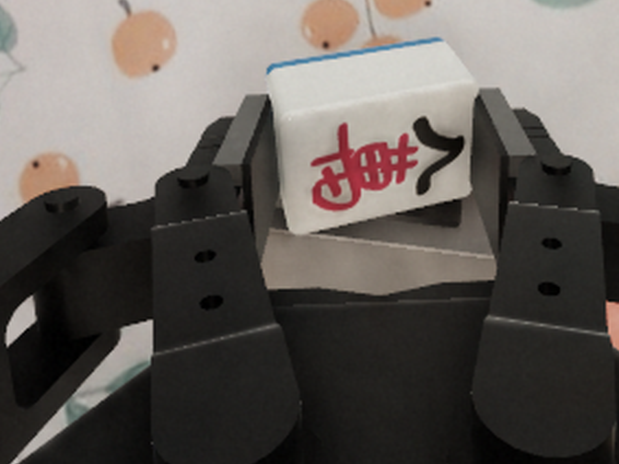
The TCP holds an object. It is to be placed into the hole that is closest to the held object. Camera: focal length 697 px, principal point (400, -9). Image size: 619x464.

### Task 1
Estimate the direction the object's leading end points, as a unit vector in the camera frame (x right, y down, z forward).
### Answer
[0.00, 0.90, 0.43]

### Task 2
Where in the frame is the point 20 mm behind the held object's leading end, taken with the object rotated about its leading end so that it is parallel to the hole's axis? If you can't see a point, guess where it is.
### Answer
(373, 116)

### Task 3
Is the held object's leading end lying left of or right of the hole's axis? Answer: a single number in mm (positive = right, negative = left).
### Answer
0

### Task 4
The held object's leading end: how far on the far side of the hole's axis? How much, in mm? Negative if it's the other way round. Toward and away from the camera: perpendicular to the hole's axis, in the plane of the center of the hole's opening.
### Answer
-3

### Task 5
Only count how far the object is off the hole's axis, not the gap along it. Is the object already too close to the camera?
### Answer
Yes

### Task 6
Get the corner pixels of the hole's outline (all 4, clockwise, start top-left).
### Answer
(295, 144), (465, 163), (460, 228), (267, 205)

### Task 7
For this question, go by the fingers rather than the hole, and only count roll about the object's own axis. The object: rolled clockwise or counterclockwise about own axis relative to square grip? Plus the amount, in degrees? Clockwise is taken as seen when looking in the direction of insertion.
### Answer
15° counterclockwise

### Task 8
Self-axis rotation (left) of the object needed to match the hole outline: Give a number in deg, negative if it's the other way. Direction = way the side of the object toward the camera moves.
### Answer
26

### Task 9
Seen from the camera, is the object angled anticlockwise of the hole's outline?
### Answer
Yes

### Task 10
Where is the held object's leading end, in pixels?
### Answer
(372, 187)

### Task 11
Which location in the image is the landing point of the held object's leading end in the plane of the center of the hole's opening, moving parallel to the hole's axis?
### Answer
(372, 191)

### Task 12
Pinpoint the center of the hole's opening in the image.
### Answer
(371, 183)

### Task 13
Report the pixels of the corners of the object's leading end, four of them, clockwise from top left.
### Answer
(276, 176), (440, 142), (473, 198), (291, 240)
